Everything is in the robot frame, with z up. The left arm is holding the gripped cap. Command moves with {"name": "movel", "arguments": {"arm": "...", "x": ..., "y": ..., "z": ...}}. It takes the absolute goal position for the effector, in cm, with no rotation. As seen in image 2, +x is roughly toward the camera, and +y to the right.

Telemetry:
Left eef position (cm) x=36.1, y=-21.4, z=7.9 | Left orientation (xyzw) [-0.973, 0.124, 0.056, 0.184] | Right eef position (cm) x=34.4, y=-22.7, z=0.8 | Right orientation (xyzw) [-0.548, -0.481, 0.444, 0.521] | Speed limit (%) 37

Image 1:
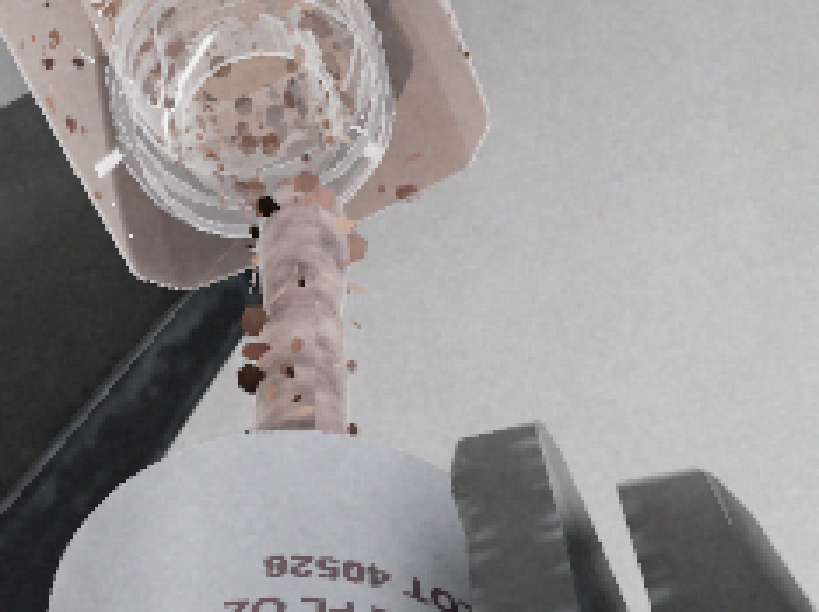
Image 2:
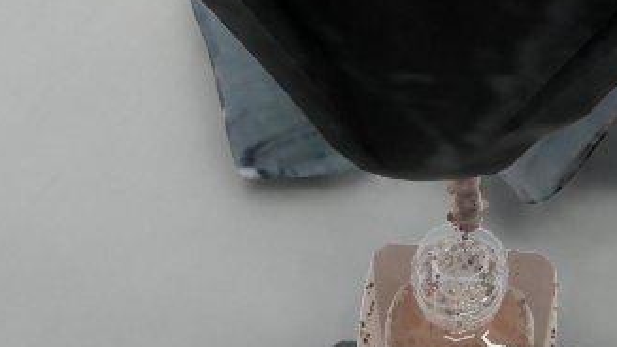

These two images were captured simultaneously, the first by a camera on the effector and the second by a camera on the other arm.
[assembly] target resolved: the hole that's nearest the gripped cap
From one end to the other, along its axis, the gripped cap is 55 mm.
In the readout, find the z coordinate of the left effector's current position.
7.9 cm
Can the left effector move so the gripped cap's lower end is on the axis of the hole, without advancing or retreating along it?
{"name": "movel", "arguments": {"arm": "left", "x": 36.1, "y": -21.5, "z": 7.9}}
